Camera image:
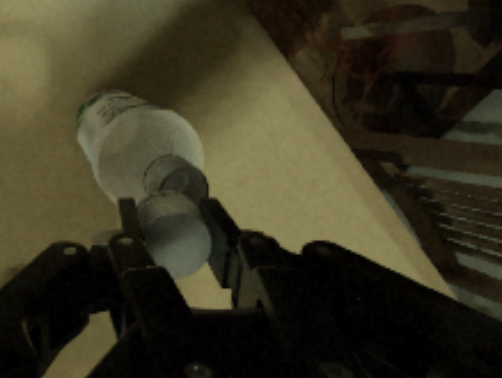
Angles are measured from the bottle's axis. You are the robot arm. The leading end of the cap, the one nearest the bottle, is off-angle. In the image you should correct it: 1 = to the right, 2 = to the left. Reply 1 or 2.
2

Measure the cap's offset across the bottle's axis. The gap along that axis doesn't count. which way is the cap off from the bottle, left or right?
left

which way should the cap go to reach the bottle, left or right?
right

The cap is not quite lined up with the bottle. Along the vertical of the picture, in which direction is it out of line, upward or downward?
Downward

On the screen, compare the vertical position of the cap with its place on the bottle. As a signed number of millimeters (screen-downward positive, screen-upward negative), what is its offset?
+12.5 mm

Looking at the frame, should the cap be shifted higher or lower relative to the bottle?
Higher
